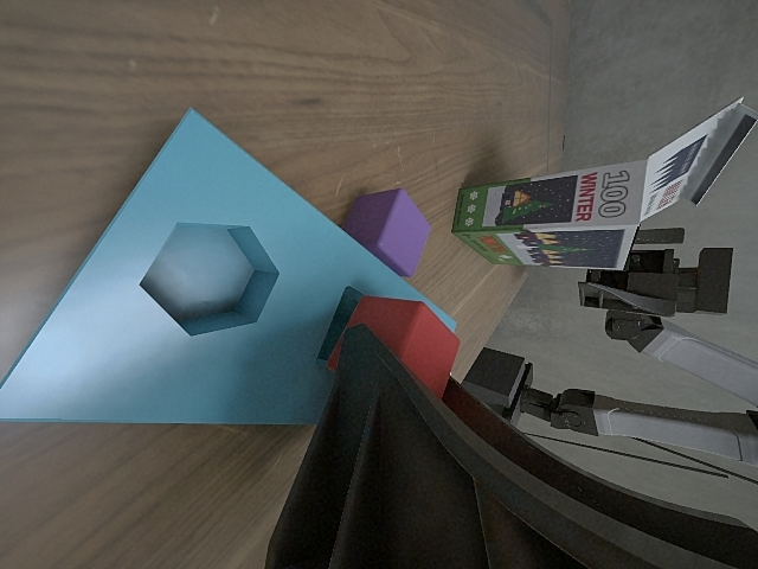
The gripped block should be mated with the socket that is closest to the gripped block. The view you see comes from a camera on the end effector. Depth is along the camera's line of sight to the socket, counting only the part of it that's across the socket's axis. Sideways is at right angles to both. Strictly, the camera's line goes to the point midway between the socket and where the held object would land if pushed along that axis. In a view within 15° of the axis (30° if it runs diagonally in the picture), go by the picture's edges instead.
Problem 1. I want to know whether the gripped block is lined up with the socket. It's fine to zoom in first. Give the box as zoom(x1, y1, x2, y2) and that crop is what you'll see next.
zoom(250, 200, 460, 410)
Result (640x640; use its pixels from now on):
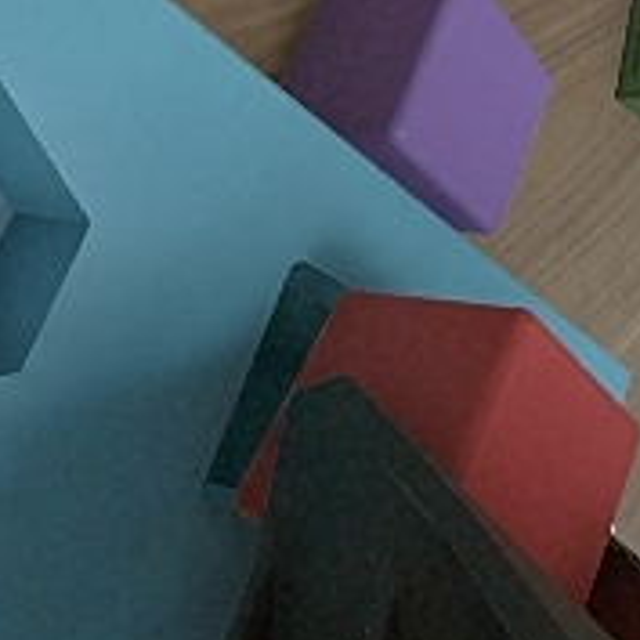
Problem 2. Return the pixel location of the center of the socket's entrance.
(330, 407)
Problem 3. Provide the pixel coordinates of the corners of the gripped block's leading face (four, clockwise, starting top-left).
(340, 284), (464, 388), (380, 582), (224, 504)
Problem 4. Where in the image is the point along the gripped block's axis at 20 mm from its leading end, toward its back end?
(441, 464)
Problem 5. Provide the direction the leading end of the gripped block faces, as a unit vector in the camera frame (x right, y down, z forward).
[-0.69, -0.04, 0.72]
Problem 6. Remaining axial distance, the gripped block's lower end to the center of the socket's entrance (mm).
4.5 mm
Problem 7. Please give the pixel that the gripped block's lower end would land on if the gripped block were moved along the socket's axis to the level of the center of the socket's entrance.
(343, 432)
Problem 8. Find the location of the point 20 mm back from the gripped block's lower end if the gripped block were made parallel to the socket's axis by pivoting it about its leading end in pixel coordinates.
(447, 469)
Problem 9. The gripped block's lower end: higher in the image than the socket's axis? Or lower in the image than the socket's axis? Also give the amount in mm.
3.4 mm lower
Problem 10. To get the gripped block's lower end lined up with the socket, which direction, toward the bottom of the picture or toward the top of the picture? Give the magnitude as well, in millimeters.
3.4 mm up
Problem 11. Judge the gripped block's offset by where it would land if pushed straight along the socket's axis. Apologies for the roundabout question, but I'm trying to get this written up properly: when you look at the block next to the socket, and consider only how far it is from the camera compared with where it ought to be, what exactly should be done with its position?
Move it closer to the camera
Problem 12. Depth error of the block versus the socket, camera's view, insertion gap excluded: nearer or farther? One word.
farther
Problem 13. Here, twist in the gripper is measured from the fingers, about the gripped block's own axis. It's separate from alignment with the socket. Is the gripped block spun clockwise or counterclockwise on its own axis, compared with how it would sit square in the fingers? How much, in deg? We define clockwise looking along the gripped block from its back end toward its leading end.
9 degrees clockwise
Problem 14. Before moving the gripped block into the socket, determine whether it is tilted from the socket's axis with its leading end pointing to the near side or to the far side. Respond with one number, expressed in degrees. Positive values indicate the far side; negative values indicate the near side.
5
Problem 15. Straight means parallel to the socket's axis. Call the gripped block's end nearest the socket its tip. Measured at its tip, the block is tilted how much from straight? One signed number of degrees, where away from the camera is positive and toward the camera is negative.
+5°
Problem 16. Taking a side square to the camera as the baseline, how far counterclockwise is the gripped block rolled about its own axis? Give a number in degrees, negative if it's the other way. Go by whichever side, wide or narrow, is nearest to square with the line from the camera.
-12
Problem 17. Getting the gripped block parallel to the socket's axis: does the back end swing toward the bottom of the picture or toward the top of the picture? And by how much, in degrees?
1 degree down
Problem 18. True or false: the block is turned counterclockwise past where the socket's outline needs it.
False
